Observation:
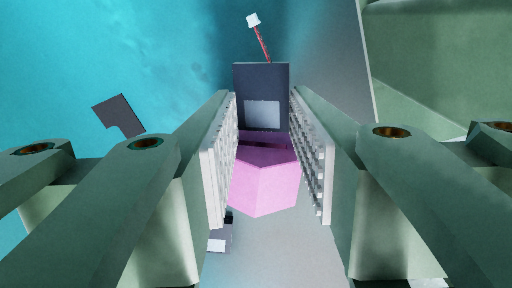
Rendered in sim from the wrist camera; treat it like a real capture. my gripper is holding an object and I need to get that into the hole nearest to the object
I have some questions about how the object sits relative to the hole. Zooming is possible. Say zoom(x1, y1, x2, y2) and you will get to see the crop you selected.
zoom(160, 0, 380, 220)
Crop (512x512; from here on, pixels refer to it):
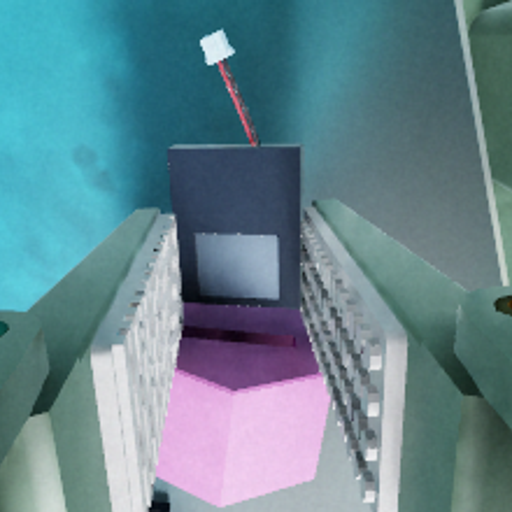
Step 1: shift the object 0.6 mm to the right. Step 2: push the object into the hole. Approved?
Not yet. That move goes the wrong way. Tilt the object's tail end 9 deg to the right, pivoting on its leading end. Roll it 14 deg anticlockwise, as seen from its tail end. Move the object 0.6 mm to the left. Then slide it straight in.
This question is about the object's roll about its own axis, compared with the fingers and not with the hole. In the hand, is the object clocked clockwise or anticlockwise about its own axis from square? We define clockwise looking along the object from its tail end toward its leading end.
clockwise
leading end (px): (241, 301)
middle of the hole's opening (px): (234, 336)
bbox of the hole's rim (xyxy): [171, 324, 297, 348]
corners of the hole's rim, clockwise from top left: (173, 324), (294, 336), (297, 348), (171, 336)
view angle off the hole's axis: 64 deg
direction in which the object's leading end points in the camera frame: [0.05, 0.90, 0.43]
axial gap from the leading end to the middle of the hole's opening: 7.7 mm
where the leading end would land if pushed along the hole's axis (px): (236, 336)
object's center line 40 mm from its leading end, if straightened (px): (266, 90)
